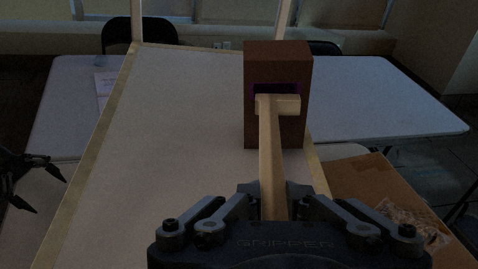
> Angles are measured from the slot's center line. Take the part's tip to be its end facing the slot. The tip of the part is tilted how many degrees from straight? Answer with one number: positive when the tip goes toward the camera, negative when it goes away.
-7°

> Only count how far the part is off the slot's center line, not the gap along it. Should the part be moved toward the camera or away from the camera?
toward the camera

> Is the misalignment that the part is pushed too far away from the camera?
Yes
